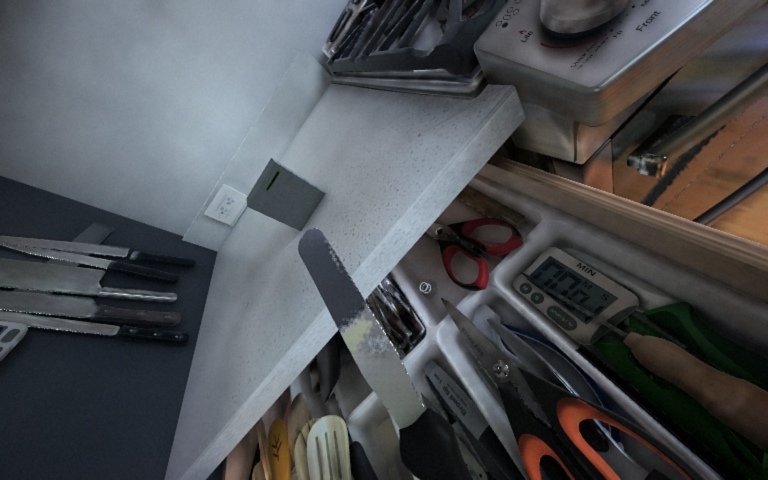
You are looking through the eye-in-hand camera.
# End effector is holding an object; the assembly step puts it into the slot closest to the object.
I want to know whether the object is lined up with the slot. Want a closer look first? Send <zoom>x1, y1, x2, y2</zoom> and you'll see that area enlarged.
<zoom>220, 130, 440, 350</zoom>
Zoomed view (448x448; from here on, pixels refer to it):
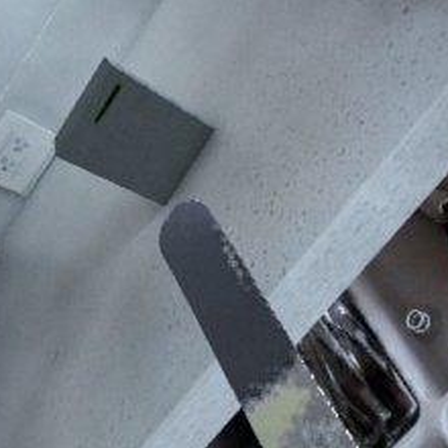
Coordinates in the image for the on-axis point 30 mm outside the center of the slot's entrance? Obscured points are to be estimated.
[113, 114]
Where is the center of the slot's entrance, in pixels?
[107, 103]
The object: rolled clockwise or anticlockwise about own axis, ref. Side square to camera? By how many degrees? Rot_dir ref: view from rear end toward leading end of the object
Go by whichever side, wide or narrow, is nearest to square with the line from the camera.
anticlockwise, 34 deg
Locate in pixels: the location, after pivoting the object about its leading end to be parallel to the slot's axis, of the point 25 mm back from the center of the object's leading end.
[188, 239]
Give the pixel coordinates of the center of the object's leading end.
[172, 211]
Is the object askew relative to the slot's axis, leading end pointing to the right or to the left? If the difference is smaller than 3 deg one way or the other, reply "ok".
left
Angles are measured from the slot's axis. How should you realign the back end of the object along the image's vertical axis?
Tilt it up
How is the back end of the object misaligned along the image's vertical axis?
Tilted down
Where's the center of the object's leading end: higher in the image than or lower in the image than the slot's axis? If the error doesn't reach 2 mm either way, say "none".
lower
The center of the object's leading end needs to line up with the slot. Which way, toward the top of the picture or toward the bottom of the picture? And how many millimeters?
up, 4.0 mm
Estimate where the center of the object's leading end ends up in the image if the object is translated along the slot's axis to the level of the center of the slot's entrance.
[114, 109]
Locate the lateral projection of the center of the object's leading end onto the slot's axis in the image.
[162, 204]
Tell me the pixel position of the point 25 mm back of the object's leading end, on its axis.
[199, 258]
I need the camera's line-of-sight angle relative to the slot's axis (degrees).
14 deg
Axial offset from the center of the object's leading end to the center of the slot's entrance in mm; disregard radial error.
Can't tell exactly from nearly end-on: probably 151 to 189 mm. A side view would settle it.
